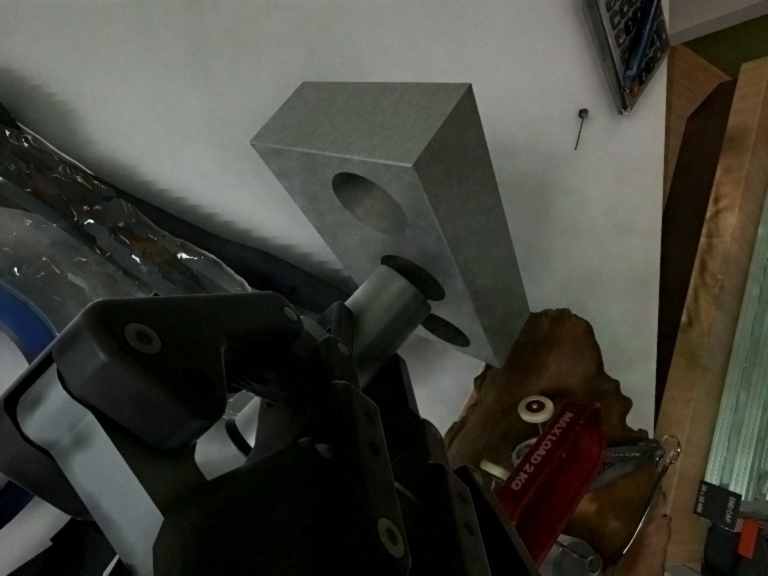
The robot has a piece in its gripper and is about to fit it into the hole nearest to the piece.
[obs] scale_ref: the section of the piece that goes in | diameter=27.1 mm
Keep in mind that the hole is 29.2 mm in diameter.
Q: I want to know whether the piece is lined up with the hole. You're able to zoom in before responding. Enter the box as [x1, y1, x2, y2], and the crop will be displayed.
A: [290, 250, 440, 400]
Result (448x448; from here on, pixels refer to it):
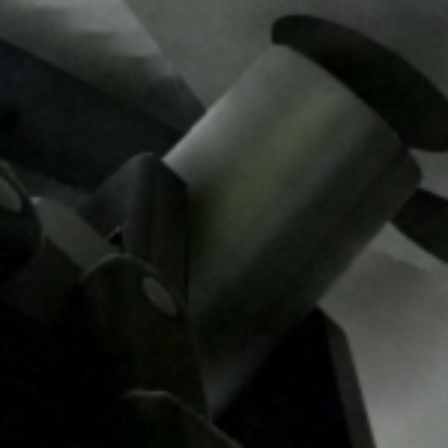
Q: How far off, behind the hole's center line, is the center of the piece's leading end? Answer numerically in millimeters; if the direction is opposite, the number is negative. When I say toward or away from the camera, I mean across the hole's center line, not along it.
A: 2
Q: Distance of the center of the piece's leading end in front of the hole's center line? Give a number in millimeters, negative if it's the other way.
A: -2
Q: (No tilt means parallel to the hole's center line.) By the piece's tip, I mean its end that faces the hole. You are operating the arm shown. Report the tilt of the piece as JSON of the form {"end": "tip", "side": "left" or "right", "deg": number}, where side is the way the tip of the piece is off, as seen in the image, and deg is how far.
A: {"end": "tip", "side": "right", "deg": 9}
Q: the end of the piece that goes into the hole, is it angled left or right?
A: right
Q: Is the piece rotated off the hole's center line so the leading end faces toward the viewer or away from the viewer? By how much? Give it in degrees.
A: toward, 10 degrees
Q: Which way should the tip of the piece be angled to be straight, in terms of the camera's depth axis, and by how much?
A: Away from the camera, 10°
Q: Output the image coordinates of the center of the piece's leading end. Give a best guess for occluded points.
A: [348, 111]
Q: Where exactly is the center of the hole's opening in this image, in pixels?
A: [365, 85]
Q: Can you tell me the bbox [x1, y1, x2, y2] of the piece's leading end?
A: [273, 41, 425, 180]
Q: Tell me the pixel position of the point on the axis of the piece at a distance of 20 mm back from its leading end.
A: [246, 224]
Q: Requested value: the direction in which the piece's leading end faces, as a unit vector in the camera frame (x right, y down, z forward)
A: [0.67, -0.73, 0.14]
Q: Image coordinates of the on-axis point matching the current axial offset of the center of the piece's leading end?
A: [350, 108]
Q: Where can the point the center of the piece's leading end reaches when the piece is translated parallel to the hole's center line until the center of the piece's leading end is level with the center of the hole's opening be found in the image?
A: [362, 89]
